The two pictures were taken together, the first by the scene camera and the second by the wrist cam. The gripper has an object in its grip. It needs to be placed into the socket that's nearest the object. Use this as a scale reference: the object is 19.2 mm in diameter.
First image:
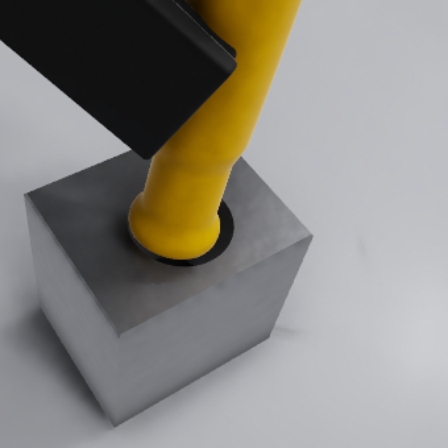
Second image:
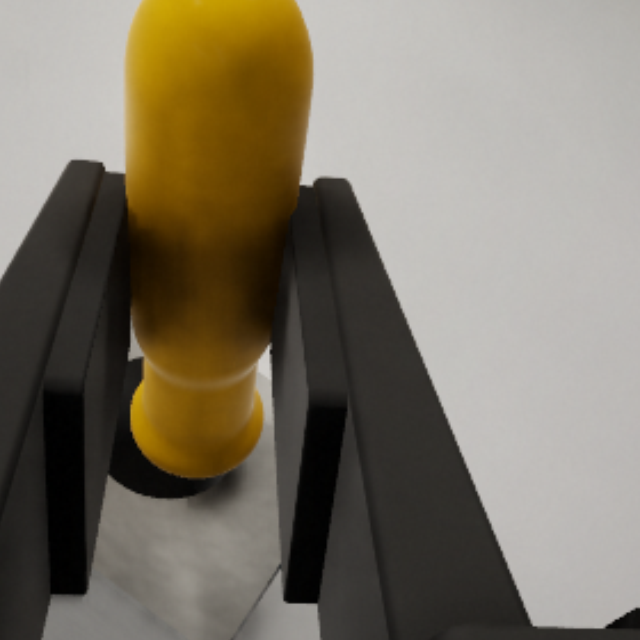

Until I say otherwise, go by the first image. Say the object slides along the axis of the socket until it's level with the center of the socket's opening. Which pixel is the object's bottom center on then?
(171, 235)
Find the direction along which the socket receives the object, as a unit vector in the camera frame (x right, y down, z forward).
[-0.08, 0.57, 0.82]
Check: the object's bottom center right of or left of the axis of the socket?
left
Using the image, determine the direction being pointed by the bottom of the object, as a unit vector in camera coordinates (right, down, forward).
[-0.20, 0.68, 0.71]
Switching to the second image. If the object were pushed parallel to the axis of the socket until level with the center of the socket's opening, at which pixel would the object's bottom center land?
(193, 429)
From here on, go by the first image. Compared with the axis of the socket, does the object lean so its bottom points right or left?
left
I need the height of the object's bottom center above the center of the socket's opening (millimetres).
2
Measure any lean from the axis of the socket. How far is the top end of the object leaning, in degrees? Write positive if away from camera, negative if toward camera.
+9°
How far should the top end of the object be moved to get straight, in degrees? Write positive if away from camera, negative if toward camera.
-9°
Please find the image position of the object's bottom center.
(172, 228)
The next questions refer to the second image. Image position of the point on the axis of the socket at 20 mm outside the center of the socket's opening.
(193, 358)
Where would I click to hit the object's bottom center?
(197, 422)
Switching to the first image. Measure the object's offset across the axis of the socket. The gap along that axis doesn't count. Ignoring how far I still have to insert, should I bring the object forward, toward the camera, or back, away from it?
I should bring it back.
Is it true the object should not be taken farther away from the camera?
No
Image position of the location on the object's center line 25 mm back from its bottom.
(200, 134)
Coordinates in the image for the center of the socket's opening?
(180, 221)
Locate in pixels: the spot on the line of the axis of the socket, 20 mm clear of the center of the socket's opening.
(191, 159)
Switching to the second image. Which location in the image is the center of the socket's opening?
(165, 424)
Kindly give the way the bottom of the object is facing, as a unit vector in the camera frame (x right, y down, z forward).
[-0.11, 0.59, 0.80]
